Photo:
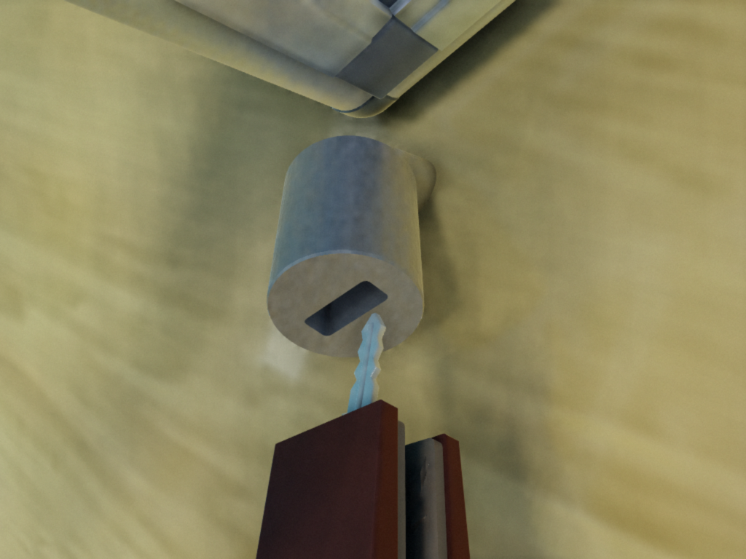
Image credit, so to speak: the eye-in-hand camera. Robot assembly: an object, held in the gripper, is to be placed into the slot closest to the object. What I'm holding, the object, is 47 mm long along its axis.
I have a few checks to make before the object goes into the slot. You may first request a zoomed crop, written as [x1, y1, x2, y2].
[250, 120, 530, 400]
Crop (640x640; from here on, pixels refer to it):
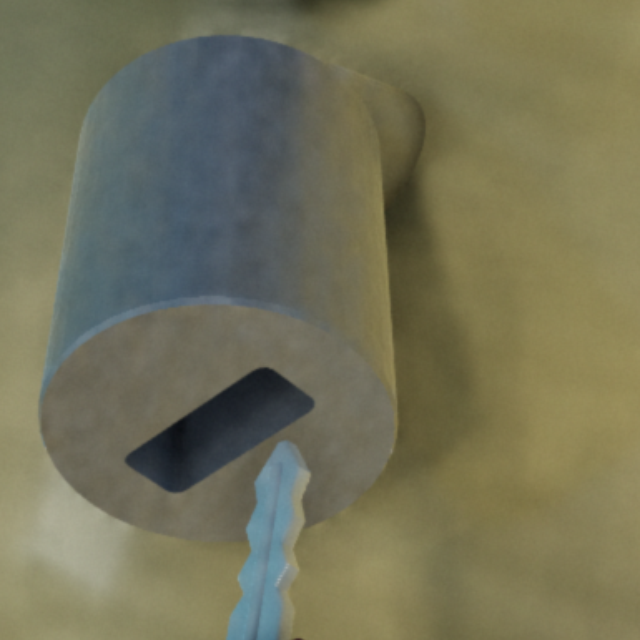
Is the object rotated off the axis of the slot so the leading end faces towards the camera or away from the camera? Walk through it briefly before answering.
Leading end at (287, 443)
10 mm back along its center line: (269, 561)
If it were straight, that would be at (287, 546)
The difference has a component of 19.1 px away from the camera
At about 8.38 px/mm, that's 19.1 / 8.38 = 2.3 mm
Its tail end leans asin(2.3 / 10) = 13° that way, so its leading end points towards the camera
=> Towards
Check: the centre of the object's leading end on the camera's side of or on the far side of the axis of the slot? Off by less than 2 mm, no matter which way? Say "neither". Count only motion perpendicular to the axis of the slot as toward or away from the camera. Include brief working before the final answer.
Leading end at (287, 443), slot at (218, 432)
Gap along the axis ≈ 8.7 mm
Pushed straight in, it lands at (287, 363)
Its miss has a component of 70.6 px towards the camera
Scale that way ≈ 8.25 px/mm
Offset = 70.6 / 8.25 = 8.6 mm
=> Camera's side
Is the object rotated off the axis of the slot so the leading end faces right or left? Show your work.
Leading end at (287, 443)
10 mm back along its center line: (269, 561)
If it were straight, that would be at (287, 546)
The difference has a component of 17.1 px left
At about 13.64 px/mm, that's 17.1 / 13.64 = 1.3 mm
Its tail end leans asin(1.3 / 10) = 7° that way, so its leading end points right
=> Right
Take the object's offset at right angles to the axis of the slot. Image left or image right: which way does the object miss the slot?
Image right
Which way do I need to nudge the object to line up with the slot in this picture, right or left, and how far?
Left, 5.7 mm
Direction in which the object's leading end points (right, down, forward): [0.13, -0.85, 0.52]
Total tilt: 15 degrees
